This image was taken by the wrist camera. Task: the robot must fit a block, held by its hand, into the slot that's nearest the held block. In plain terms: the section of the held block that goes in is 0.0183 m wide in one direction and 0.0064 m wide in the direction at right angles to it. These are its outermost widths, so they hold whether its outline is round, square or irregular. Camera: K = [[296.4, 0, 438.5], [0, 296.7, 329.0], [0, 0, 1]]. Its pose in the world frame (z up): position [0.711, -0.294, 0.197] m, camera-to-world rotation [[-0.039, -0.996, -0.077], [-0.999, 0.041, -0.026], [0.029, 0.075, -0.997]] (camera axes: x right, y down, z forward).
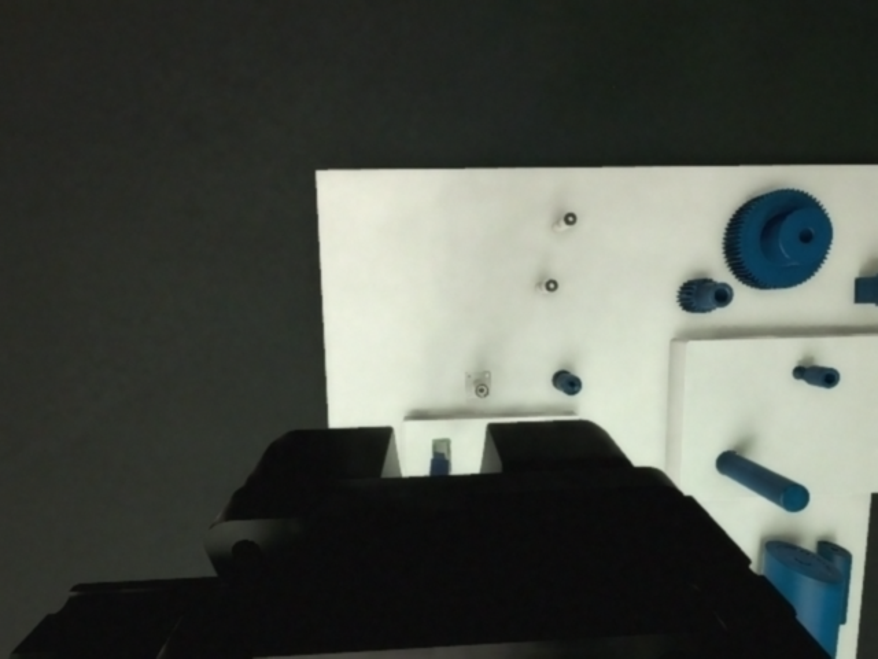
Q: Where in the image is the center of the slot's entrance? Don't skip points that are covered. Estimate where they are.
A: [441, 456]
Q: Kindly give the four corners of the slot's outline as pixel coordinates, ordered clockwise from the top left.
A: [435, 442], [447, 441], [447, 470], [436, 470]
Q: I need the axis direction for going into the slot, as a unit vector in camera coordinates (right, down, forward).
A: [-0.03, -0.08, 1.00]
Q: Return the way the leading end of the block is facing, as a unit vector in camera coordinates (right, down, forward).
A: [-0.02, -0.06, 1.00]
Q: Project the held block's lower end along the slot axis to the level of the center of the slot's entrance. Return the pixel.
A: [436, 443]
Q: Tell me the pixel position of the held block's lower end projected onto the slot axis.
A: [443, 483]
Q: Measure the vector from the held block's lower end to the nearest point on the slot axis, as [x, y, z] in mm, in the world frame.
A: [-8.8, -3.4, 0.0]
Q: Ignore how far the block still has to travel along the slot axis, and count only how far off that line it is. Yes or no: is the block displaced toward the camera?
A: Yes
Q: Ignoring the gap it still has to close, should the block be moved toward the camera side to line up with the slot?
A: No
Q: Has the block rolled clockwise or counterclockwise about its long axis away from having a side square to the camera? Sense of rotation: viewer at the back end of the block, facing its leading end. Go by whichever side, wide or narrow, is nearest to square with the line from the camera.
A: clockwise
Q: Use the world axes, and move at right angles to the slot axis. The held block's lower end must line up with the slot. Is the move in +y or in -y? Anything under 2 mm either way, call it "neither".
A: -y
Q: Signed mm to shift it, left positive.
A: -3.2 mm
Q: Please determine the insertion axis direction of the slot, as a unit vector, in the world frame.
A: [0.00, 0.00, -1.00]
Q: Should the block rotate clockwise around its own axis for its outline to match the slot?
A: no
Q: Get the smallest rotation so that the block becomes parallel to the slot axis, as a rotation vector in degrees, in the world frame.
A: [0, -1, 0]
